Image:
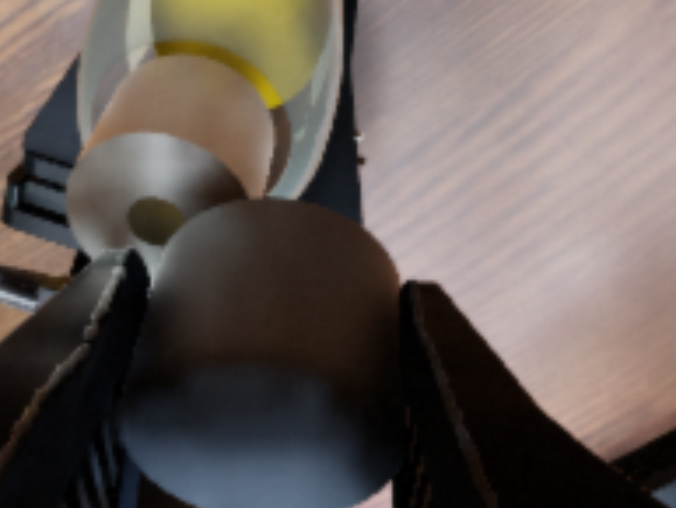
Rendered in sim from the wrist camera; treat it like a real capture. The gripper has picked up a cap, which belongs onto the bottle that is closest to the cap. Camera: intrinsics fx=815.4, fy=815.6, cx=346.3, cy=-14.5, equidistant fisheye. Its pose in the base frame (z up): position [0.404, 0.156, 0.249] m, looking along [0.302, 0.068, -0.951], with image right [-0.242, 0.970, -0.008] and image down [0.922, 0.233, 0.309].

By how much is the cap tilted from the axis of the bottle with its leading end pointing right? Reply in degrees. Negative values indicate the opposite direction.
0
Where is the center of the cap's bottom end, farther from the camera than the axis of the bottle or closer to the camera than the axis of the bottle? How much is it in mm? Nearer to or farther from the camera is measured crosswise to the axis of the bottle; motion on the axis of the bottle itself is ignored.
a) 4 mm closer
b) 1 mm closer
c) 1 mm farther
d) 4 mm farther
d
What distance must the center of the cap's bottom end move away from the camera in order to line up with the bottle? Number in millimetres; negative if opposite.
-4
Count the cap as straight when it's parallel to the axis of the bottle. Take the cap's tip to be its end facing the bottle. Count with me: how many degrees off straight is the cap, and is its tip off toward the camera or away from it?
2 degrees, toward the camera.
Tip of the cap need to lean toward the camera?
No
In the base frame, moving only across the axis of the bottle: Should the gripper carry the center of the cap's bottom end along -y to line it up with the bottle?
Yes
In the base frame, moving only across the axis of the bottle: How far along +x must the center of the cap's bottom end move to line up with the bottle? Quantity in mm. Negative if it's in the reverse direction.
-4
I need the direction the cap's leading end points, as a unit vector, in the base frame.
[-0.04, -0.01, -1.00]
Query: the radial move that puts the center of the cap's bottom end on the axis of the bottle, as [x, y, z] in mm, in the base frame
[-4.0, -17.8, 0.0]
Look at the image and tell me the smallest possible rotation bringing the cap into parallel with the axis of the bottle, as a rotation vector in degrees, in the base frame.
[0, -2, 0]
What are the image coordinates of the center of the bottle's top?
(156,222)
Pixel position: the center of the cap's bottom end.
(278,296)
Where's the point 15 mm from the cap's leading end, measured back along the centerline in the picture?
(268,379)
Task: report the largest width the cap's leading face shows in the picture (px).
245
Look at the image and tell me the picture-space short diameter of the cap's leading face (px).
177
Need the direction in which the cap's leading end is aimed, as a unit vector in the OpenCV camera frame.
[0.01, -0.35, 0.94]
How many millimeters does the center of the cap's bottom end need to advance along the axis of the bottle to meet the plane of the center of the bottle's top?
4 mm
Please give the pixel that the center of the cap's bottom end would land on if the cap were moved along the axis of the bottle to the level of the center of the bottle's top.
(280,275)
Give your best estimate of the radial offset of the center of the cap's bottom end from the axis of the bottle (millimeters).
18
